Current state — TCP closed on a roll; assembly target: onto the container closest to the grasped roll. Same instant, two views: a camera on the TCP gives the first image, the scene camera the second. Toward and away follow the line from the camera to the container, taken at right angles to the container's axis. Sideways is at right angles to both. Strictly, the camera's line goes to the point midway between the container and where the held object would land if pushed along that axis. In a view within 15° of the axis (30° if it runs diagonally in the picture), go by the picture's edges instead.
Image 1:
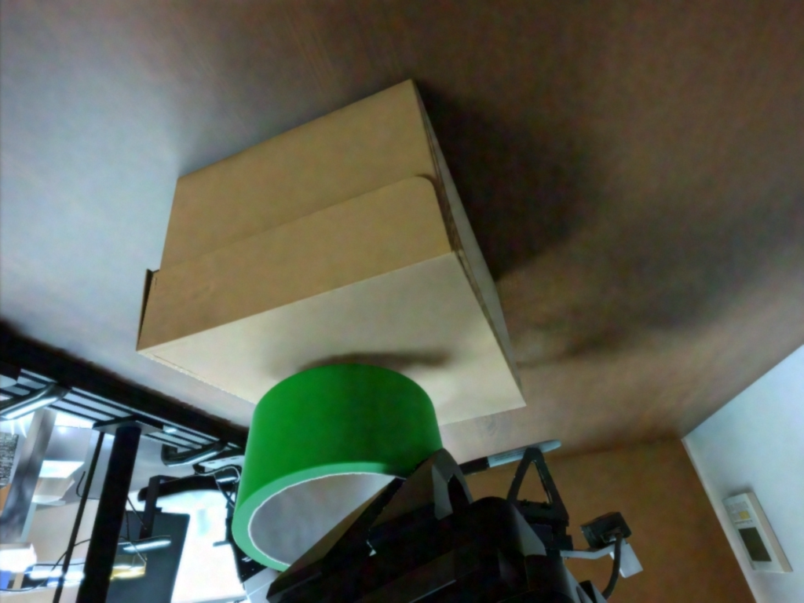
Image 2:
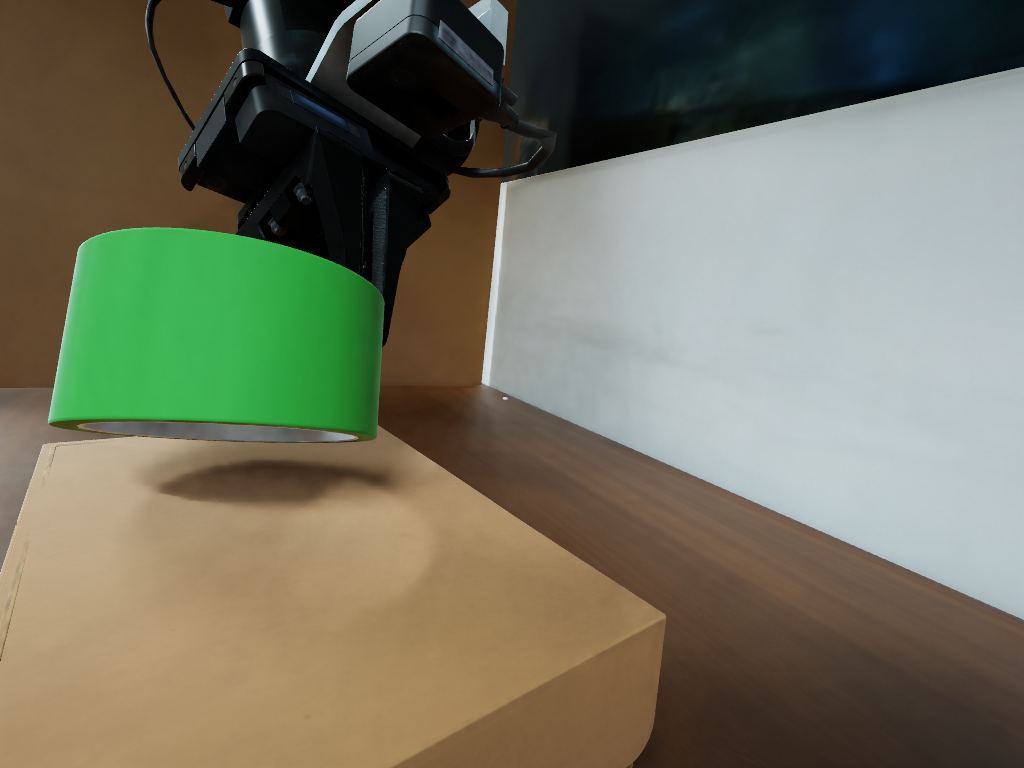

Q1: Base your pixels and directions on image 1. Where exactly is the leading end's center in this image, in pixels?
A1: x=345, y=428
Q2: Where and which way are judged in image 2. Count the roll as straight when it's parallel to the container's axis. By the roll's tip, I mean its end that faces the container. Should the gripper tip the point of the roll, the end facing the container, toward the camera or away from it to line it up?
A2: Away from it
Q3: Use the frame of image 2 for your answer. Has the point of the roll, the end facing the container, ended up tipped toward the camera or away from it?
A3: Toward the camera
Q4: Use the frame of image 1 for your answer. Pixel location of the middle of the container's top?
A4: x=381, y=388
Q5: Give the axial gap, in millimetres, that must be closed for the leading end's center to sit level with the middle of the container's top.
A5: 22.7 mm
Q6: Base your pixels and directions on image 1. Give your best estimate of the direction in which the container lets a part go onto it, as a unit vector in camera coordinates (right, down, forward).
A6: [-0.11, -0.85, 0.52]
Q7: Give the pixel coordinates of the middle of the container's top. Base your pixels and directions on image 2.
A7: x=293, y=511
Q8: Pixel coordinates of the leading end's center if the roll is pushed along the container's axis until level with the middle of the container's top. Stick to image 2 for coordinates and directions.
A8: x=231, y=499
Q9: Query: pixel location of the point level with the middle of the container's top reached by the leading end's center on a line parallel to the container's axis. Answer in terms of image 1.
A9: x=343, y=385
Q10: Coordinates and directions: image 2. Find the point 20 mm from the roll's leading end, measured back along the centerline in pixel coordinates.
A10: x=239, y=374
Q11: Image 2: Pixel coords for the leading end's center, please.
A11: x=232, y=434
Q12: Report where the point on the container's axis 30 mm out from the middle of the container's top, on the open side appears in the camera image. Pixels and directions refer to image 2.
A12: x=296, y=423
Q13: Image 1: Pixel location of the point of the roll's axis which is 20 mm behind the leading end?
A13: x=346, y=464
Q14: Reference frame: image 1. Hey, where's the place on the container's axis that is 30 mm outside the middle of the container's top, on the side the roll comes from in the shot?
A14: x=387, y=443
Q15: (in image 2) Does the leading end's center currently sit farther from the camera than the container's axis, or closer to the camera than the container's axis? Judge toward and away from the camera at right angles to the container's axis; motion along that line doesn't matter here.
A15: Farther
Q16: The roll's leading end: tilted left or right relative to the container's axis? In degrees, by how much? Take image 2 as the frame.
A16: 3.7° left
